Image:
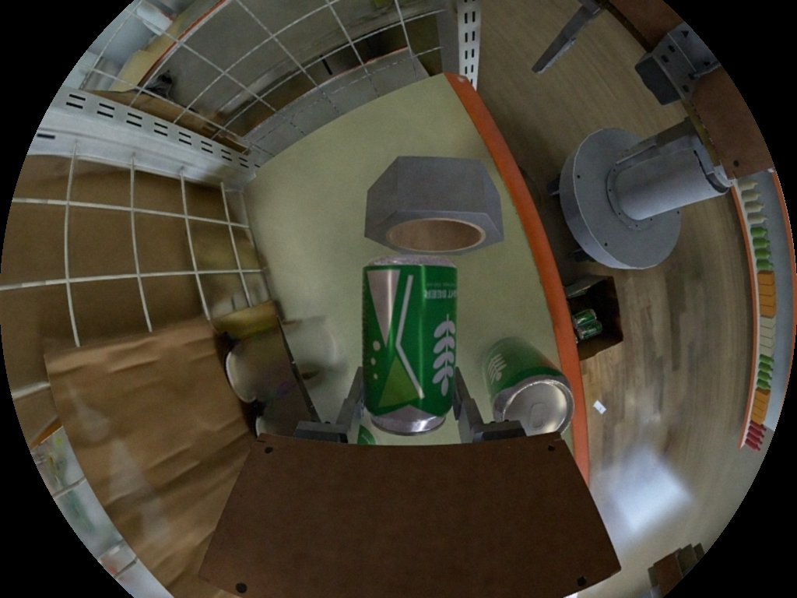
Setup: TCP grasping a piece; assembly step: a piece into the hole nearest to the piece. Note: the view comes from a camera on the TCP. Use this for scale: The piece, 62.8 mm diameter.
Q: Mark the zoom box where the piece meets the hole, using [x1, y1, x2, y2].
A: [200, 120, 520, 440]
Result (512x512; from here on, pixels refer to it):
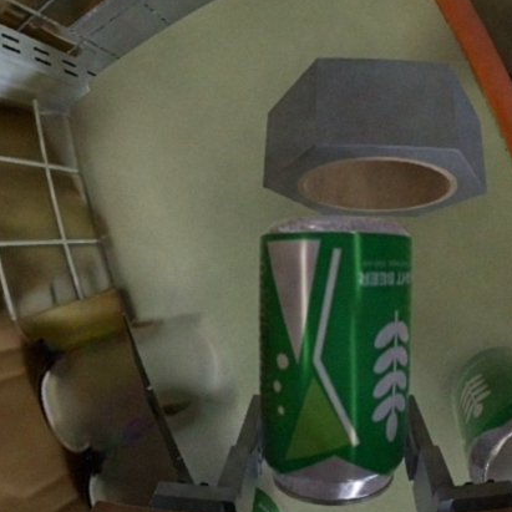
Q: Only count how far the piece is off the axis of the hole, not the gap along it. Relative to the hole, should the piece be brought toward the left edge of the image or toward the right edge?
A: It should be brought toward the right edge.
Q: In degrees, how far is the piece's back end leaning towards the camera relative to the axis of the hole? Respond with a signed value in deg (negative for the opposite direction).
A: -10
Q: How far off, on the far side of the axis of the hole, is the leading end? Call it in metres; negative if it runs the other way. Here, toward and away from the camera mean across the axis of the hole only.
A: -0.0115
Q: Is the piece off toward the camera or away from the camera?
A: toward the camera
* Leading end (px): (335, 222)
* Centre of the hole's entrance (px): (377, 188)
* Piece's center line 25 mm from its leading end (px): (335, 283)
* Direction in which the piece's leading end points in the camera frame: [0.01, -1.00, -0.05]
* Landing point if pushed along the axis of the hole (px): (336, 179)
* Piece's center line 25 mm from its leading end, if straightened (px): (334, 282)
